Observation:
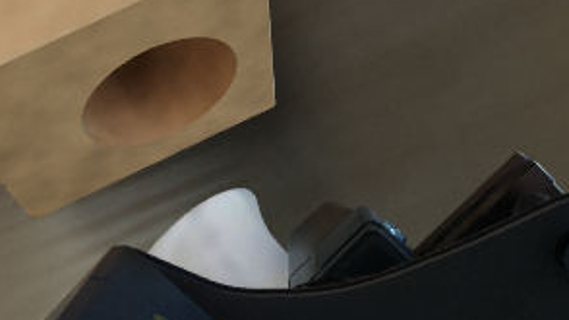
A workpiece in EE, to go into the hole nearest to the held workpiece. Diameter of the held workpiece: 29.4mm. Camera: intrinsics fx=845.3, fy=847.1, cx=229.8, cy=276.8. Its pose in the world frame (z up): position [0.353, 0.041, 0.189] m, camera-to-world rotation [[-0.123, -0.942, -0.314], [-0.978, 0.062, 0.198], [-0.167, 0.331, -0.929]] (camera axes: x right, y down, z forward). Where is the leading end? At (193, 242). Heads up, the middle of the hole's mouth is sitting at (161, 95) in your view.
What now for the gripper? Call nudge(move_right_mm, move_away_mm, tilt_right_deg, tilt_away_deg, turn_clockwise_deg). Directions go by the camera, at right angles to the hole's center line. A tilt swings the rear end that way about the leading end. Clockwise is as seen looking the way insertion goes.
nudge(6.8, -18.7, -14, 0, 0)
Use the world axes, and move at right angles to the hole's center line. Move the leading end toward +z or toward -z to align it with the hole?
+z
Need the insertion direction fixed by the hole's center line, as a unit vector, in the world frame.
[0.77, 0.42, -0.48]
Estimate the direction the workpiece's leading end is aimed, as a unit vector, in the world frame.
[0.67, 0.63, -0.39]
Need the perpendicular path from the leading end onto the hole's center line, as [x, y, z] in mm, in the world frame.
[12.6, -7.6, 13.5]
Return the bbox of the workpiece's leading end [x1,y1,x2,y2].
[131, 187, 251, 294]
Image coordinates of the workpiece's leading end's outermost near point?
(179, 218)
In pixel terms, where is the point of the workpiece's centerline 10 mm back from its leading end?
(226, 280)
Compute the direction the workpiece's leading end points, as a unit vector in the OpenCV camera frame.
[-0.63, -0.72, 0.28]
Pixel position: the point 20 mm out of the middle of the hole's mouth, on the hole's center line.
(208, 188)
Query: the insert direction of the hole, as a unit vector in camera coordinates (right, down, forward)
[-0.43, -0.86, 0.29]
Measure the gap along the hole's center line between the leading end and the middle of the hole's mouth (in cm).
2.08
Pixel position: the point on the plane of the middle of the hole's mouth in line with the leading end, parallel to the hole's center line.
(150, 154)
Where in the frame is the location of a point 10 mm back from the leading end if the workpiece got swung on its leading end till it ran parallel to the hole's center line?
(215, 287)
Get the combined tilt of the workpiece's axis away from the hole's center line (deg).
14
